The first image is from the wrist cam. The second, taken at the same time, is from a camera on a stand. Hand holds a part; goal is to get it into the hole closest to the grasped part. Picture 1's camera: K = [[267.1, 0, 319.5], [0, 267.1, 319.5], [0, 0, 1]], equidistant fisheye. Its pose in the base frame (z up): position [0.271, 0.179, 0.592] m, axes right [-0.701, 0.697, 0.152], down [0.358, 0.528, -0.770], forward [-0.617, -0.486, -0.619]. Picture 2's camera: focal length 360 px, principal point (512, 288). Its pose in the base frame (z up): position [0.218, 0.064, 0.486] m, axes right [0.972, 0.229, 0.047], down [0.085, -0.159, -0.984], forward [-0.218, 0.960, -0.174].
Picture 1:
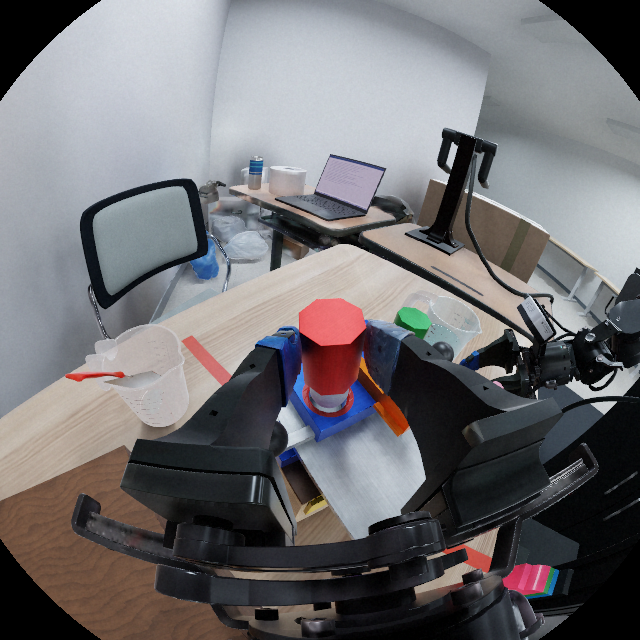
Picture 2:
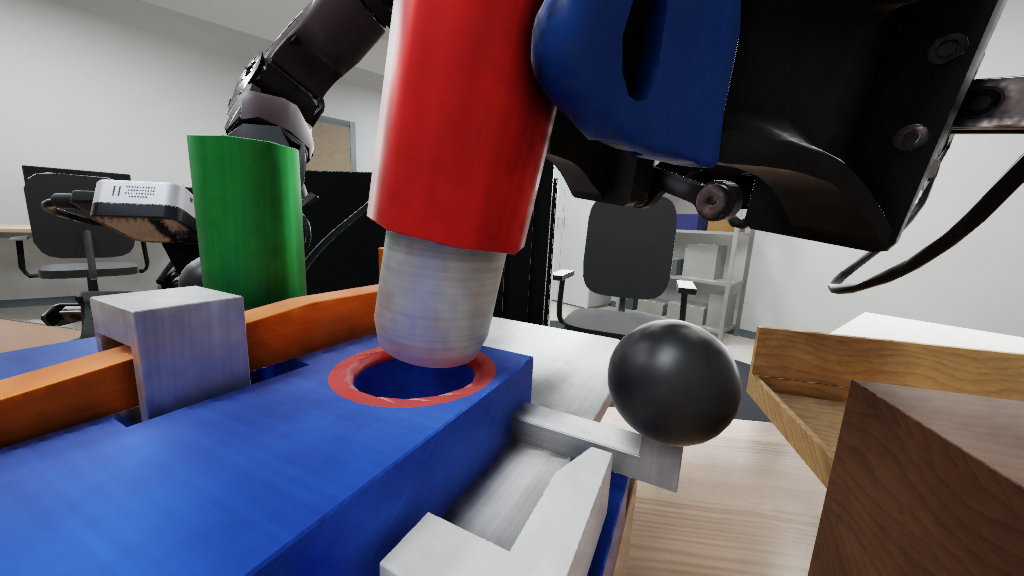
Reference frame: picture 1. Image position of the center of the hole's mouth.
(328, 394)
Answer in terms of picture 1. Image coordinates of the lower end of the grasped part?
(329, 393)
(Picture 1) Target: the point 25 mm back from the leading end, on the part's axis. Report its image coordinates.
(330, 370)
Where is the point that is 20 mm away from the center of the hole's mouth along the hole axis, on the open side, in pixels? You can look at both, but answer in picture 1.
(334, 375)
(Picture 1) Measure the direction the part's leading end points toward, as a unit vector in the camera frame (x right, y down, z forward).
[0.01, 0.71, 0.71]
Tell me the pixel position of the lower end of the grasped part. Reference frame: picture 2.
(429, 344)
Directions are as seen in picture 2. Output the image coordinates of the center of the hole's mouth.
(416, 367)
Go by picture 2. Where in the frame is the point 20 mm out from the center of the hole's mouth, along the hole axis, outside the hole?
(416, 272)
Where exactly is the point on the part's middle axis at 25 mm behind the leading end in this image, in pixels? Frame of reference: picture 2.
(451, 225)
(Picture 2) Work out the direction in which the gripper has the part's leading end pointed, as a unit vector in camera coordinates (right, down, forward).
[-0.22, 0.94, 0.24]
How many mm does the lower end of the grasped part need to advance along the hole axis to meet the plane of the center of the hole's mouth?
5.0 mm
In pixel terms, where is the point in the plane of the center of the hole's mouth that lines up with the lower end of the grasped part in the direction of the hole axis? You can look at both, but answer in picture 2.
(429, 366)
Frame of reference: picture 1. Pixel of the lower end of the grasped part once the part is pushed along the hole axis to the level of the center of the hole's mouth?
(327, 398)
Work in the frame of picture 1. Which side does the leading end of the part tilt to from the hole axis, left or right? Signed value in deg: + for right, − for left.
+7
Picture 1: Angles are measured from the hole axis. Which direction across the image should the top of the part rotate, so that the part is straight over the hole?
Right
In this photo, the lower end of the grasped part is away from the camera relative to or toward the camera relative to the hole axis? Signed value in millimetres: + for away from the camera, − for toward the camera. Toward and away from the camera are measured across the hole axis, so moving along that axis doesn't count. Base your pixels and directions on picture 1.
-2.6
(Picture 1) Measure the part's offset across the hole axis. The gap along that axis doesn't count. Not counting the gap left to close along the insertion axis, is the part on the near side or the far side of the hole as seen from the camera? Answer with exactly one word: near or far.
near
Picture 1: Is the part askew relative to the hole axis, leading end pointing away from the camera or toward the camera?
Away
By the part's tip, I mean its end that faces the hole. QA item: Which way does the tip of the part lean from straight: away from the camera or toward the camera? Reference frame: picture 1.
The tip leans 9° away from the camera.
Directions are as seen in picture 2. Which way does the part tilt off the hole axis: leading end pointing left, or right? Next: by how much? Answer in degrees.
9° left
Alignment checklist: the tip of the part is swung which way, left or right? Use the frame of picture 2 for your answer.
left
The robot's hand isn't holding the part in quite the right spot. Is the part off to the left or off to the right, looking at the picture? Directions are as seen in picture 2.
It's off to the right.
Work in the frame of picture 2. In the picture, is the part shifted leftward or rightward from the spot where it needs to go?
It's shifted rightward.
